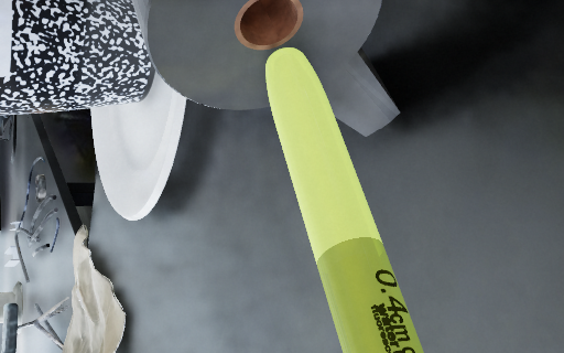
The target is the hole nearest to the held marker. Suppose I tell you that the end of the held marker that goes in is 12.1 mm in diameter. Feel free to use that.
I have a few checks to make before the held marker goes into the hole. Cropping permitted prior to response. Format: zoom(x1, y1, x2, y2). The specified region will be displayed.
zoom(170, 0, 430, 260)
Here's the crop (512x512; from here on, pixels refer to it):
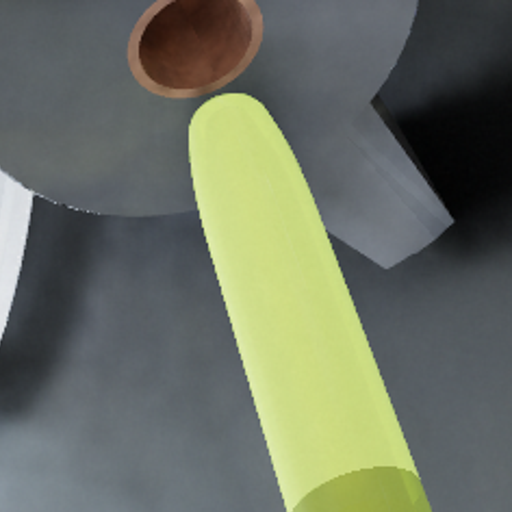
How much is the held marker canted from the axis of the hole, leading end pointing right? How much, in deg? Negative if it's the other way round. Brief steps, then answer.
Leading end at (226,119)
30 mm back along its center line: (295,324)
If it were straight, that would be at (318,315)
The difference has a component of 25.4 px left
At about 10.01 px/mm, that's 25.4 / 10.01 = 2.5 mm
Its rear end leans asin(2.5 / 30) = 5° that way, so its leading end points right
=> 5
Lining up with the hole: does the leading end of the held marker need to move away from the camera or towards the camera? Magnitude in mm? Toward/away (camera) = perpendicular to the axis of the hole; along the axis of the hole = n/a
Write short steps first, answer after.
Leading end at (226,119), hole at (196,42)
Gap along the axis ≈ 4.7 mm
Pushed straight in, it lands at (213,92)
Its miss has a component of 52.4 px away from the camera
Scale that way ≈ 6.58 px/mm
Offset = 52.4 / 6.58 = 8.0 mm
=> 8.0 mm towards
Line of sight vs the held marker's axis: 46°
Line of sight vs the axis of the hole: 42°
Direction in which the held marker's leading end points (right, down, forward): [-0.23, -0.79, 0.57]
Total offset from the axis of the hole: 8.0 mm
